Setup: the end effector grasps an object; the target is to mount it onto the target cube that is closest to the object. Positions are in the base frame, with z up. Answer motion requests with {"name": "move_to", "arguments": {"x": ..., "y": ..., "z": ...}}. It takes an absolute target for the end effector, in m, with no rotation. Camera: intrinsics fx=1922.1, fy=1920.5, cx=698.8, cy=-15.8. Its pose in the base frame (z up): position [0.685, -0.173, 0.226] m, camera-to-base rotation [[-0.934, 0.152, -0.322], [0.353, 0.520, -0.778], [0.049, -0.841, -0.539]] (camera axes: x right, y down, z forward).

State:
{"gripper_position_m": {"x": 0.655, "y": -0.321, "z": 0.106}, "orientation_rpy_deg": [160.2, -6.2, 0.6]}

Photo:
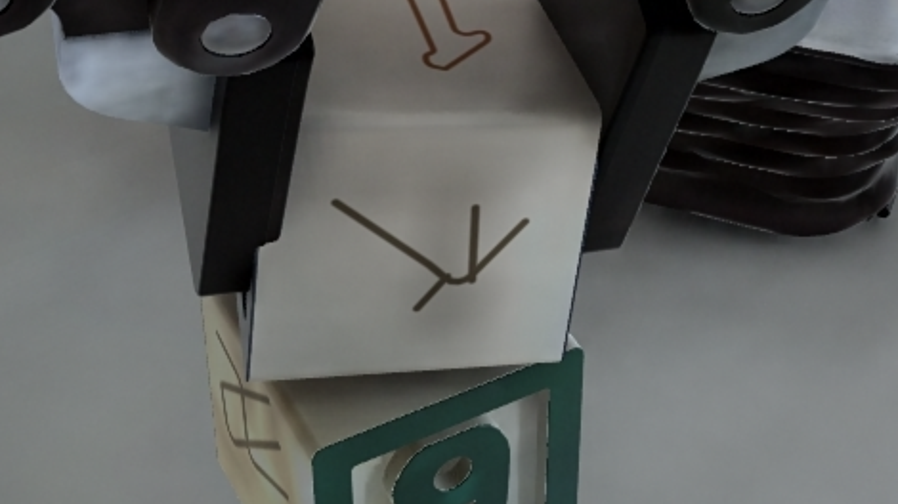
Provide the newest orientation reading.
[160.2, -6.2, 0.6]
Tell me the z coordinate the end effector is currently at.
0.106
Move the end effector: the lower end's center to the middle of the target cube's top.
{"name": "move_to", "arguments": {"x": 0.655, "y": -0.321, "z": 0.102}}
